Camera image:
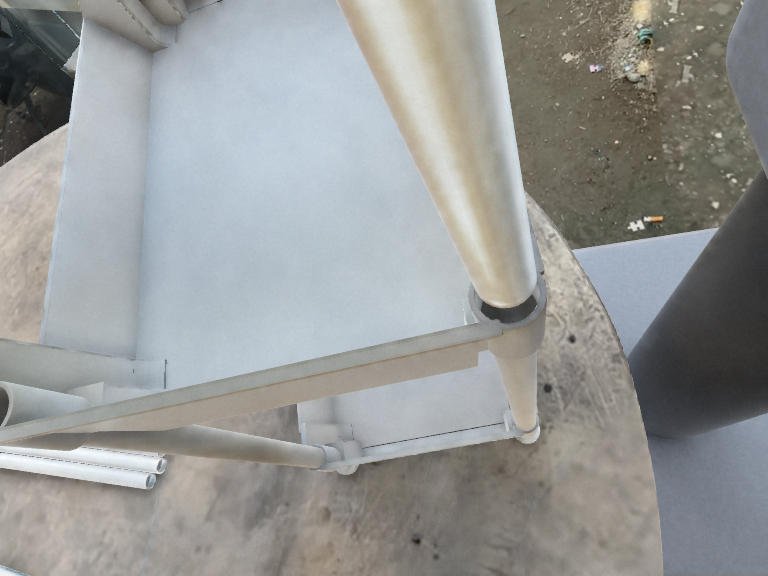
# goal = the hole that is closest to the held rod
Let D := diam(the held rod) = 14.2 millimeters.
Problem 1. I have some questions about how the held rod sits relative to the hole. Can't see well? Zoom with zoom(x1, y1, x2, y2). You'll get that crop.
zoom(400, 90, 650, 340)
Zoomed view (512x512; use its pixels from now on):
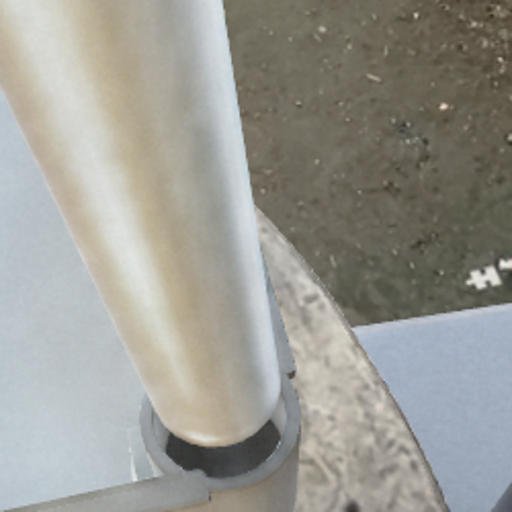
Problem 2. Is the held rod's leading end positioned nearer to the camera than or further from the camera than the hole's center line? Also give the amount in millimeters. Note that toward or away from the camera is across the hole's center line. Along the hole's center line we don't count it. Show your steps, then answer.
Leading end at (215, 388), hole at (218, 415)
Gap along the axis ≈ 3.2 mm
Pushed straight in, it lands at (216, 398)
Its miss has a component of 16.9 px further from the camera
Scale that way ≈ 8.07 px/mm
Offset = 16.9 / 8.07 = 2.1 mm
Answer: Further, 2.1 mm
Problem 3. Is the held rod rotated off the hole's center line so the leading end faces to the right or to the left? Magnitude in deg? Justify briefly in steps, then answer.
Leading end at (215, 388)
50 mm back along its center line: (137, 139)
If it were straight, that would be at (178, 128)
The difference has a component of 42.5 px to the left
At about 14.47 px/mm, that's 42.5 / 14.47 = 2.9 mm
Its top leans asin(2.9 / 50) = 3° that way, so its leading end points to the right
Answer: Right, 3°
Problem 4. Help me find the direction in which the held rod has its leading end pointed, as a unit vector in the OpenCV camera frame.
[0.32, 0.34, 0.88]
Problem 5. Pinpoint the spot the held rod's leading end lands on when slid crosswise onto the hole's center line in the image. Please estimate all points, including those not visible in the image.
(216, 405)
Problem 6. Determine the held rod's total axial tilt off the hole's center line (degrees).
3°
